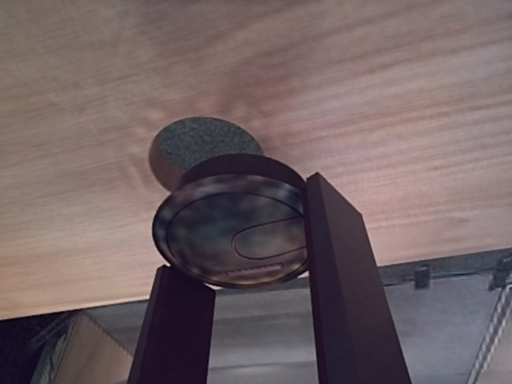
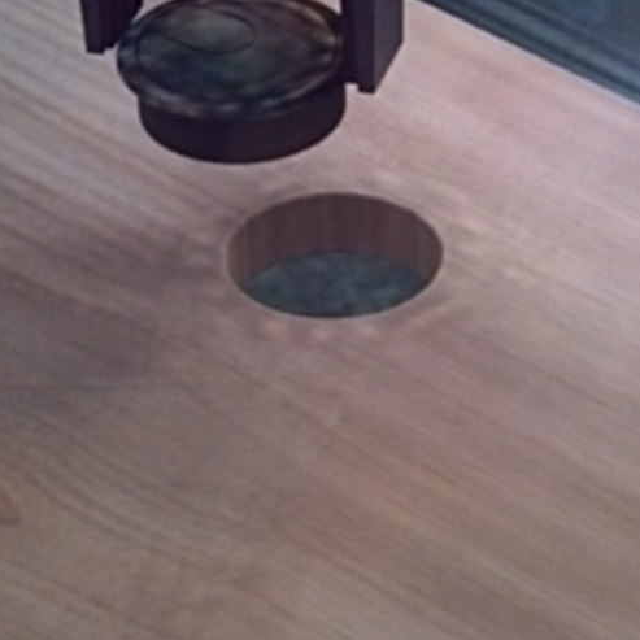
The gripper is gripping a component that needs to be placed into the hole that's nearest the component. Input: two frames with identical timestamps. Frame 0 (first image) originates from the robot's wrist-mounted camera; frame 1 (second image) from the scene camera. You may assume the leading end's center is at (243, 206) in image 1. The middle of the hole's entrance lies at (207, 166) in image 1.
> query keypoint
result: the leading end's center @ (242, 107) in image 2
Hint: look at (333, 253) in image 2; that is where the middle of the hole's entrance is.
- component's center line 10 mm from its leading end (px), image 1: (241, 232)
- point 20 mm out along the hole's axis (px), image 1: (201, 204)
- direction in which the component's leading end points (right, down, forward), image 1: [0.01, -0.70, 0.71]
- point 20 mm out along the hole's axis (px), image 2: (331, 173)
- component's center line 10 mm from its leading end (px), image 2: (240, 66)
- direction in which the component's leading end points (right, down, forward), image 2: [0.02, 0.82, 0.58]
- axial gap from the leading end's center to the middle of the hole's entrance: 3.17 cm
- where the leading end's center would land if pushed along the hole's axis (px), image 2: (247, 234)
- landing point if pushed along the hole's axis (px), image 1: (247, 142)
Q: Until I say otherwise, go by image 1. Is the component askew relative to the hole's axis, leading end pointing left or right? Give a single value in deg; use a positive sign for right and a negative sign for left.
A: 0
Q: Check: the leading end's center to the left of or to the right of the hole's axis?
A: right
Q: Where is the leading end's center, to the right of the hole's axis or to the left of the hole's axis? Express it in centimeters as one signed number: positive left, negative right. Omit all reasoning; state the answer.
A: -1.35
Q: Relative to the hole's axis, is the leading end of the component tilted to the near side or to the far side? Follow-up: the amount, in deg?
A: 1° to the far side
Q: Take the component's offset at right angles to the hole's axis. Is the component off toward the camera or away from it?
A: toward
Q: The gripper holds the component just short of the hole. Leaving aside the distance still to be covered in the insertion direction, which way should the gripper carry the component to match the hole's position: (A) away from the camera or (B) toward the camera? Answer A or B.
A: A
